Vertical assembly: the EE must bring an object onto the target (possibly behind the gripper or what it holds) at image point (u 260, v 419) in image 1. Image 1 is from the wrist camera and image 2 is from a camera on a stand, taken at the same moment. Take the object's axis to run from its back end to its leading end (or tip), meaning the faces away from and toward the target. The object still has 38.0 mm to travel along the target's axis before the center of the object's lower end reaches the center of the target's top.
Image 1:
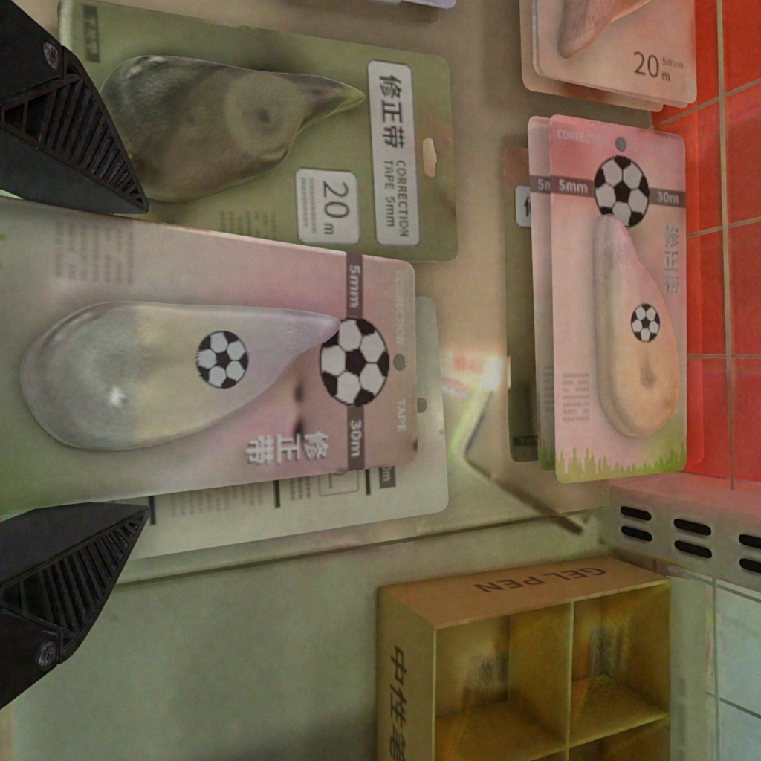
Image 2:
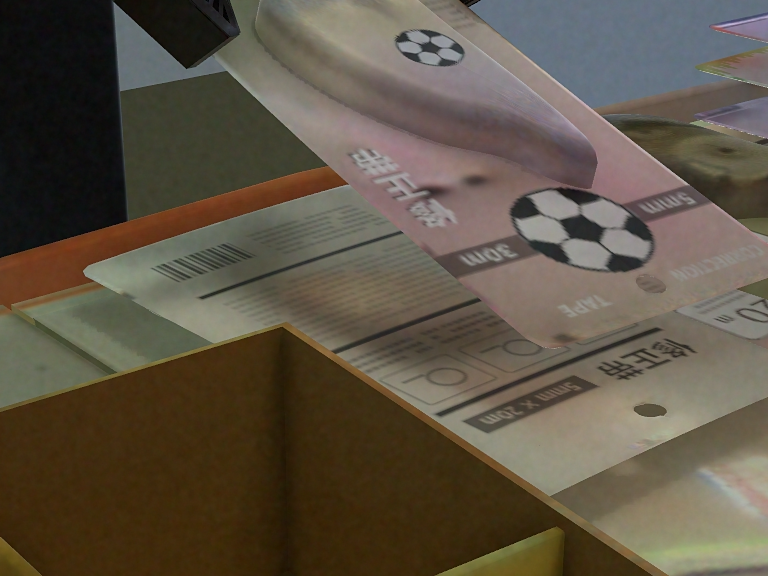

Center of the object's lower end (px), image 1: [232, 360]
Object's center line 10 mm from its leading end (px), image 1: [248, 360]
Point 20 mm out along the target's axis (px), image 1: [273, 422]
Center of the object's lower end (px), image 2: [445, 119]
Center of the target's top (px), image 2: [421, 307]
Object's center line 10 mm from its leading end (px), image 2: [454, 84]
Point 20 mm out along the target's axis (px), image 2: [422, 228]
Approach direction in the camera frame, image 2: [0.00, 0.92, 0.38]
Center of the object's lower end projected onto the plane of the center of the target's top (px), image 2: [443, 264]
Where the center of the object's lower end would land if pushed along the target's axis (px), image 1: [211, 362]
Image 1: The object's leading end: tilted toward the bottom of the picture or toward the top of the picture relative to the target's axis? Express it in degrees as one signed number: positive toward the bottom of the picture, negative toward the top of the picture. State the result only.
-1
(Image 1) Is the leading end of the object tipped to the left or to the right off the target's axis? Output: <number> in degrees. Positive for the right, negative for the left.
-19
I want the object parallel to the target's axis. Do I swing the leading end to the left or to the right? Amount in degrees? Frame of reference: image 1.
19° right
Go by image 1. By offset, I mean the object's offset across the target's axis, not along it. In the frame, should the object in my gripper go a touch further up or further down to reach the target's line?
down
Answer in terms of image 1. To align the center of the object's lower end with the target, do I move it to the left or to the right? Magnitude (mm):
18.1 mm right
